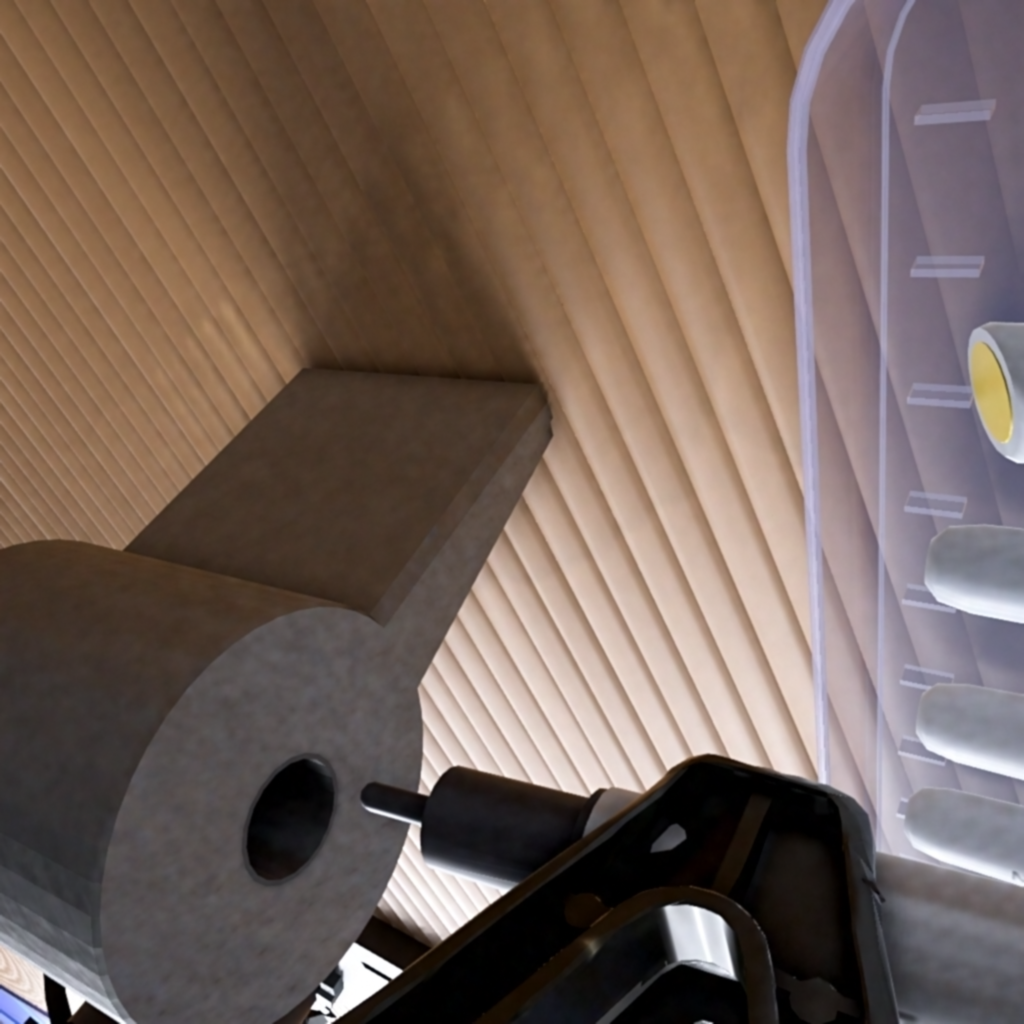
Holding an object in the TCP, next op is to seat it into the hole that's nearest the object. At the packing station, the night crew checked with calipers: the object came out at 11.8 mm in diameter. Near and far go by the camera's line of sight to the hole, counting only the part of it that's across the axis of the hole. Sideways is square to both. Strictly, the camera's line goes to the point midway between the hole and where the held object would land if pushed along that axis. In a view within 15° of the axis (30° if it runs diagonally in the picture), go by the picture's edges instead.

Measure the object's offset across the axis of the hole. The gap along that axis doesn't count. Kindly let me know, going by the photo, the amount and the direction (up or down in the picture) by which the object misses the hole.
Up, 4.6 mm

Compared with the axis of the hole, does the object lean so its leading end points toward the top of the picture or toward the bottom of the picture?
Down

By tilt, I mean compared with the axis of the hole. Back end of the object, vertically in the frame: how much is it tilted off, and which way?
4.1°, up

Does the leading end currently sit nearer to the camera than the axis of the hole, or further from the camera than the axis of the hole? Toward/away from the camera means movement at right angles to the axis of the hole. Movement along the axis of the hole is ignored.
Nearer

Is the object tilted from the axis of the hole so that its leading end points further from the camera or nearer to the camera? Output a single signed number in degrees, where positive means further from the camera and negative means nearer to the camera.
-2.5

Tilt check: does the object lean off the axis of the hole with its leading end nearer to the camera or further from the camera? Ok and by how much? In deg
2.5 degrees nearer
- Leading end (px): (362, 793)
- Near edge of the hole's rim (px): (255, 805)
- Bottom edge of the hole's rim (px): (266, 880)
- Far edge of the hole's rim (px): (326, 830)
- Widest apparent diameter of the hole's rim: 130 px
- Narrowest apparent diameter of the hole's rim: 75 px
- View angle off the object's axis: 57.3 degrees
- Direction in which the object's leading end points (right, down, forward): [-0.89, -0.09, 0.46]
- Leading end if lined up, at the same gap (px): (367, 849)
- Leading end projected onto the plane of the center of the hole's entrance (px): (286, 764)
